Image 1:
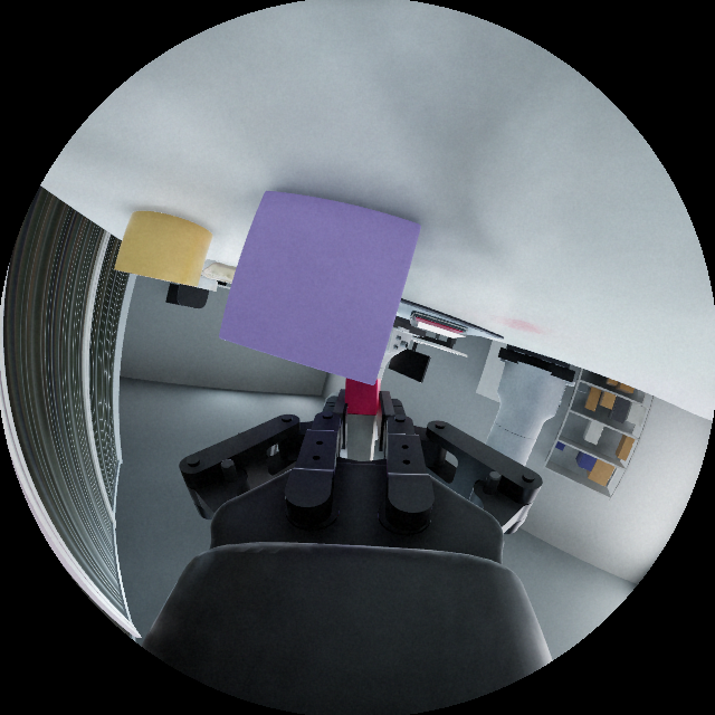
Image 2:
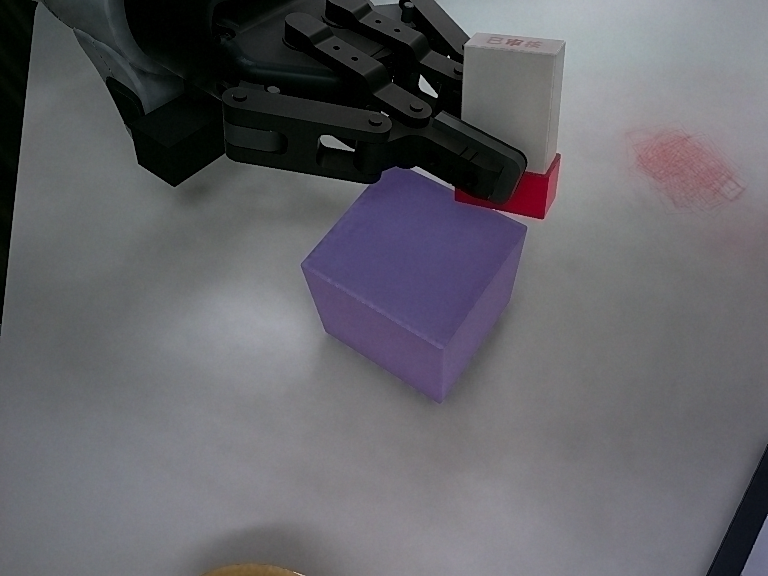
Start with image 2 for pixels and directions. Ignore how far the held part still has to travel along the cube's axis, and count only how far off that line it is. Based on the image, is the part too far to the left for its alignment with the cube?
No

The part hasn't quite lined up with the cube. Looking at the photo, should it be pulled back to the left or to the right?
It should be pulled back to the left.

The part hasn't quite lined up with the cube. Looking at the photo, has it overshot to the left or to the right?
It has overshot to the right.

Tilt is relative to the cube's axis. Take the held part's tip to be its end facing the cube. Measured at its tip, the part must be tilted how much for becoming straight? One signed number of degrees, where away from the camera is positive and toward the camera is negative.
+18°

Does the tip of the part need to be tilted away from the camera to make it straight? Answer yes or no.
yes

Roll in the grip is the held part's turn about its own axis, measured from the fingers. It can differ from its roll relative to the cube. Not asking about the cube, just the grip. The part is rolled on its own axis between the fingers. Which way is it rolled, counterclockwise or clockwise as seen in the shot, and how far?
Counterclockwise, 6°

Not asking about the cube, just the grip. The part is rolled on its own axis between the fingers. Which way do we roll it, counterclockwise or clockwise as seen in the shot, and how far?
Clockwise, 6°

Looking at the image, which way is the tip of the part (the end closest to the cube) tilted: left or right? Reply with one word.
right

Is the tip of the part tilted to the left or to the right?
The tip is tilted to the right.

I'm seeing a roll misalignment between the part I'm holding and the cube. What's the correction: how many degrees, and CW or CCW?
9° CW

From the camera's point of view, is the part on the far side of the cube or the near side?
The far side

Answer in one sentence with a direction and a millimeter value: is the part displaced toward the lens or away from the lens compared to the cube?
It is displaced 19.1 mm away from the lens.

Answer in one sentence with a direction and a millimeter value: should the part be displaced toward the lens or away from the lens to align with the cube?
It should be displaced 19.1 mm toward the lens.
